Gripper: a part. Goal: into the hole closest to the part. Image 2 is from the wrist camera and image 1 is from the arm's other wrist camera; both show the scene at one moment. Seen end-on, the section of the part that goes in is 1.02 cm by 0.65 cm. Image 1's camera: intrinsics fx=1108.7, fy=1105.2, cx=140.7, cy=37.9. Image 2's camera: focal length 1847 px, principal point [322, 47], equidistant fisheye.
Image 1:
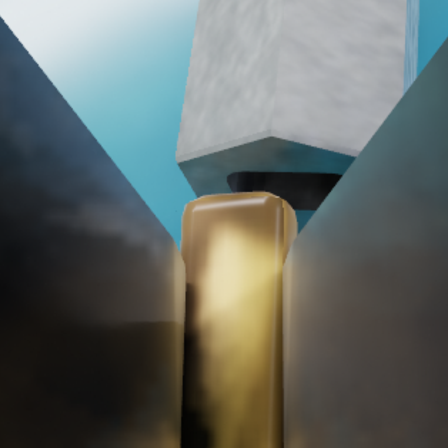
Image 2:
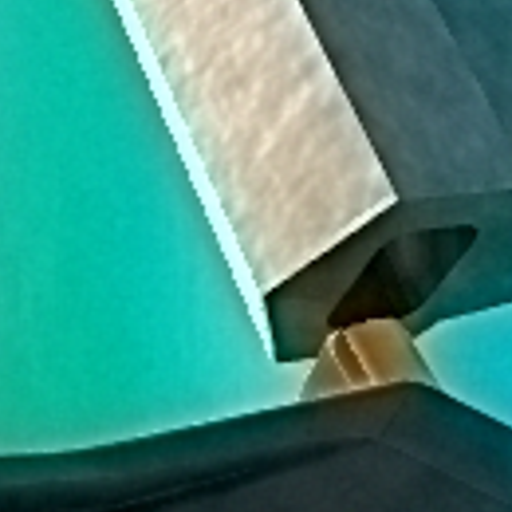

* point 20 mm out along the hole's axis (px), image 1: [275, 398]
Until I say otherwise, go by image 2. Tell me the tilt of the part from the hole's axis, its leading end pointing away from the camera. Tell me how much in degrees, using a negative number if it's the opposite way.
0
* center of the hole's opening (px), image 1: [294, 191]
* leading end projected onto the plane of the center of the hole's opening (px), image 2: [323, 315]
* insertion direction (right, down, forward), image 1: [0.15, -0.85, 0.50]
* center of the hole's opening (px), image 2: [401, 278]
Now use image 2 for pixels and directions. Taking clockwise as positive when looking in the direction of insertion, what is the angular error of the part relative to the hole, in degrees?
-5°
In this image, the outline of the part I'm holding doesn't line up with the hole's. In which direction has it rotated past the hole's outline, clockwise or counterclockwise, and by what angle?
Counterclockwise, 5°.
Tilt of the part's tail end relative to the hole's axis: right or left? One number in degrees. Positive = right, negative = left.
6
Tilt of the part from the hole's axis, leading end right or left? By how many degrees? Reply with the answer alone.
6 degrees left
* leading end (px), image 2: [341, 353]
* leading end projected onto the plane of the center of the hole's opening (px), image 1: [244, 169]
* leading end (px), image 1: [240, 201]
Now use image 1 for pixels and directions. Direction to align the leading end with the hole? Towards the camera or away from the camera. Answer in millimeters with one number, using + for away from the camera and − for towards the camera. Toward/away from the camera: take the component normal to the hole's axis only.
3.9
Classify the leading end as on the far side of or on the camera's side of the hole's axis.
camera's side
